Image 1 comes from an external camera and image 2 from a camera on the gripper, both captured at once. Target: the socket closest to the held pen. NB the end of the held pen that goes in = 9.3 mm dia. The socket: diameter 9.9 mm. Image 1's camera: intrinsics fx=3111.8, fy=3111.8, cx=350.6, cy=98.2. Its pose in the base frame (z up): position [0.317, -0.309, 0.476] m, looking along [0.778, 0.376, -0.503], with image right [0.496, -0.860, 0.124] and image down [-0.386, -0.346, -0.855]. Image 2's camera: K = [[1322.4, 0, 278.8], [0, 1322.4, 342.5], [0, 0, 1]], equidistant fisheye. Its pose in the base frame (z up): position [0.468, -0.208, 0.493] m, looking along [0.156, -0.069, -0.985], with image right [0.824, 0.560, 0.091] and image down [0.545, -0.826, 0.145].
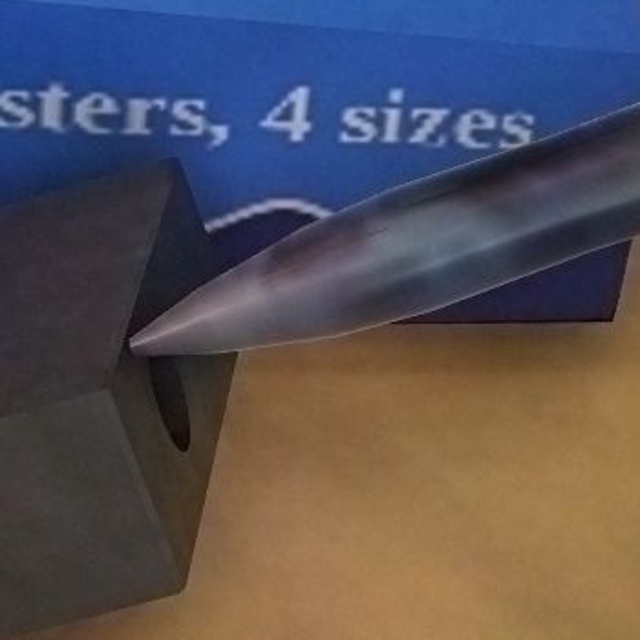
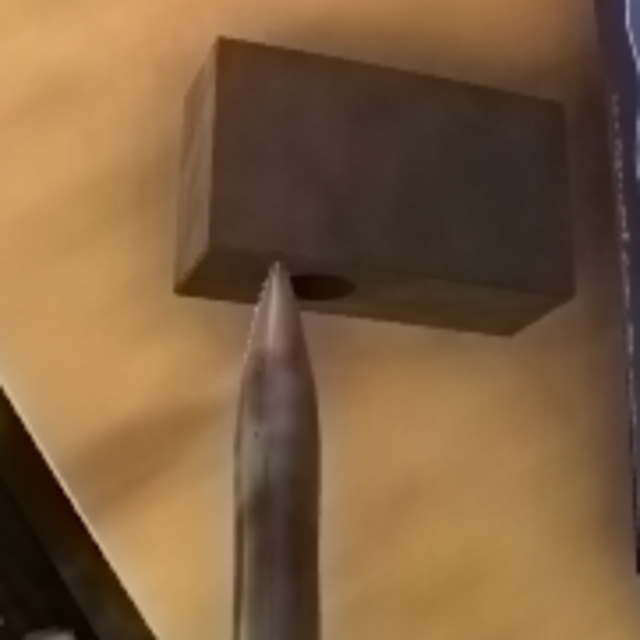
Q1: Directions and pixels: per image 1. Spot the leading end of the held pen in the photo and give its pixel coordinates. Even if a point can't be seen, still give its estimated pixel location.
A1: [132, 347]

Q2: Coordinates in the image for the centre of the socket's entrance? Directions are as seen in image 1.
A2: [169, 392]

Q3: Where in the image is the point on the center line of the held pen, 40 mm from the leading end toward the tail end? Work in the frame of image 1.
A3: [621, 176]

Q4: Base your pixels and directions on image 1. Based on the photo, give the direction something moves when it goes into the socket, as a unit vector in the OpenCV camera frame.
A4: [-0.95, 0.28, 0.16]

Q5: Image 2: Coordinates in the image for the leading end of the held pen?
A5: [278, 264]

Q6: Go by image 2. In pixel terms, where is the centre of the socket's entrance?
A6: [316, 287]

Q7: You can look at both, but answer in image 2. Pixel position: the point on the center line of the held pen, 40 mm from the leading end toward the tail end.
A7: [276, 598]

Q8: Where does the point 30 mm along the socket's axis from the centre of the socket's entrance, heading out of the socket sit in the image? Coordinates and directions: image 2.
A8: [312, 523]

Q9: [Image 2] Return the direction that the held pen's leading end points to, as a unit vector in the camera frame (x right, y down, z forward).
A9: [0.00, -0.93, 0.36]

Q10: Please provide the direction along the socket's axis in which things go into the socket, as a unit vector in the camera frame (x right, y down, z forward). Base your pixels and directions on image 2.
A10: [0.02, -0.95, 0.30]

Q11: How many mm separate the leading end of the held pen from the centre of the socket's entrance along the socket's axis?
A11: 1 mm

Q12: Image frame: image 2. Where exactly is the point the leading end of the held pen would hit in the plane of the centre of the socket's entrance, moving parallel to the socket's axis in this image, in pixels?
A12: [278, 259]

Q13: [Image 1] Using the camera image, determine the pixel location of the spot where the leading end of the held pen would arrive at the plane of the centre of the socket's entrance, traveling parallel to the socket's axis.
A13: [126, 349]

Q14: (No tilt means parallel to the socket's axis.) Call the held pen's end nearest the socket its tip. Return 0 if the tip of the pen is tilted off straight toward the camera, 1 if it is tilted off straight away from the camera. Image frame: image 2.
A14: 1

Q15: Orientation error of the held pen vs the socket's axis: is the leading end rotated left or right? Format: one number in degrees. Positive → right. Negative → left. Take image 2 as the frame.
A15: -1.1

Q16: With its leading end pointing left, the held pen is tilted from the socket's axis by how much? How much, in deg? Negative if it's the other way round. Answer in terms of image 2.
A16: 1.1

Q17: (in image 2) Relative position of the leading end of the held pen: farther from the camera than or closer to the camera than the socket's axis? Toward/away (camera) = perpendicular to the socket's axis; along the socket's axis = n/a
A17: Closer

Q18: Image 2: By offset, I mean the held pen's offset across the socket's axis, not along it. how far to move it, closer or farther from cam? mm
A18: farther, 9 mm

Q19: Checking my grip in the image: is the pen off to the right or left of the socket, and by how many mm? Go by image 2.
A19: Left, 5 mm

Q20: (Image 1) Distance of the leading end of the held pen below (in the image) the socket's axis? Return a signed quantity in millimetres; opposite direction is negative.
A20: -4

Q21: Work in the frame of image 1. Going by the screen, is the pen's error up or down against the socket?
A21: The error is up on the screen.
